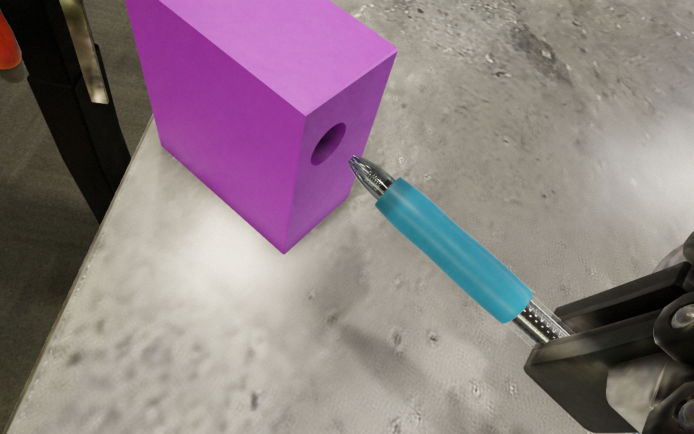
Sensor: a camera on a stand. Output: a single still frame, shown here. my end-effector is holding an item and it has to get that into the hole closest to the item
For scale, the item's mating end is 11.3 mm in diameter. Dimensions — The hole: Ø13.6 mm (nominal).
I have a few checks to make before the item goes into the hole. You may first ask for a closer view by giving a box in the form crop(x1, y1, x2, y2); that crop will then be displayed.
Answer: crop(280, 90, 520, 330)
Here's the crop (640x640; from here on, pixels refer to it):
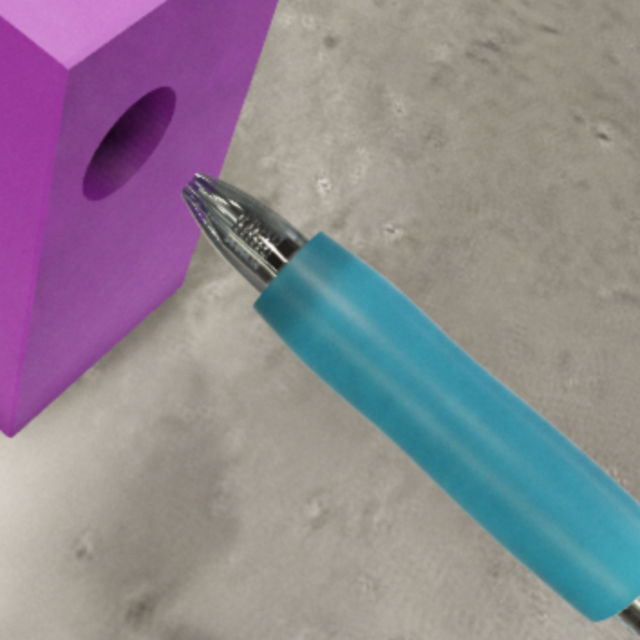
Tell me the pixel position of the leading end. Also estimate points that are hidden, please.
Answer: (190, 183)
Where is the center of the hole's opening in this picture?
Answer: (130, 145)
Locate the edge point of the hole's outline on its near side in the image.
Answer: (110, 129)
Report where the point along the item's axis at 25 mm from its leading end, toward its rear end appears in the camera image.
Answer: (389, 360)
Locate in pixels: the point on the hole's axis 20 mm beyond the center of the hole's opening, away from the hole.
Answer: (288, 271)
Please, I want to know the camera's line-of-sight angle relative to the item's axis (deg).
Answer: 80
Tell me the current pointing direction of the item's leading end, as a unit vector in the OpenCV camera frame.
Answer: [-0.74, -0.67, 0.10]
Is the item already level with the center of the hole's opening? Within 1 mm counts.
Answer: no
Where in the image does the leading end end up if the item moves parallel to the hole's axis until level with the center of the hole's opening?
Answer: (131, 135)
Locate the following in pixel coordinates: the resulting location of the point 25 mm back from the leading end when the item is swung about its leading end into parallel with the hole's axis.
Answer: (399, 348)
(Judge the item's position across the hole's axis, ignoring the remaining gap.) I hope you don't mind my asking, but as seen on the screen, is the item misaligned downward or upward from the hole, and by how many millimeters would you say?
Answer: Upward, 0.8 mm
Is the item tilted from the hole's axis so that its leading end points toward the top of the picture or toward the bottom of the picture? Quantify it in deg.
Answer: 3° up
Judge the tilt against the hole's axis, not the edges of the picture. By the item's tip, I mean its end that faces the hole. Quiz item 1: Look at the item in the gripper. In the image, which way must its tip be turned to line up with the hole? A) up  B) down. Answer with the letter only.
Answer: B
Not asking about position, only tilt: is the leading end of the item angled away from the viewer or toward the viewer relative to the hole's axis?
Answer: toward
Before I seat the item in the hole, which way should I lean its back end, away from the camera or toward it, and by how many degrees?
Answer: Toward the camera, by 7 degrees.
